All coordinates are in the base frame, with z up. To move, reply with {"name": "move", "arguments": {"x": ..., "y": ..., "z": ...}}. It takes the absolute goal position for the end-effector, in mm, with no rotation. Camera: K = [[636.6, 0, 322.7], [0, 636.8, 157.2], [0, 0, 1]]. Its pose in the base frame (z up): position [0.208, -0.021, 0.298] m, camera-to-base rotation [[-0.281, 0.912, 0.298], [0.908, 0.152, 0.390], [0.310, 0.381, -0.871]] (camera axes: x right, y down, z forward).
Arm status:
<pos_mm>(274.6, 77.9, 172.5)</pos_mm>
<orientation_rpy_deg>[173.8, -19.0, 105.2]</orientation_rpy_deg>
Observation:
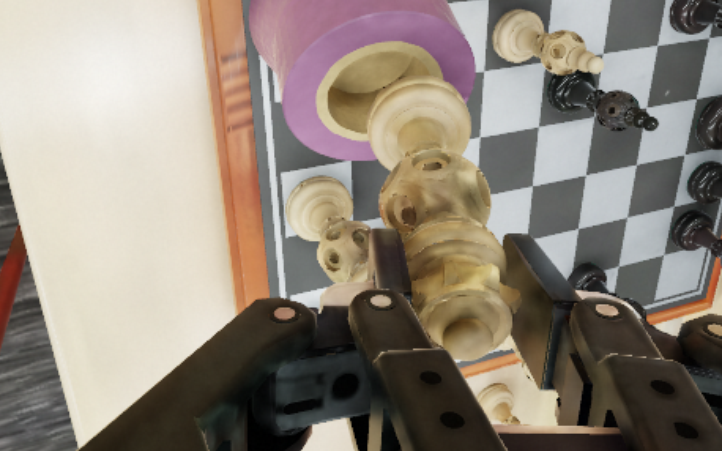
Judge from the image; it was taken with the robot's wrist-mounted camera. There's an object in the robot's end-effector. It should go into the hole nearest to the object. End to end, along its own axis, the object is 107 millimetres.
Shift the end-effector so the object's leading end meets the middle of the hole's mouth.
{"name": "move", "arguments": {"x": 272.1, "y": 71.3, "z": 151.0}}
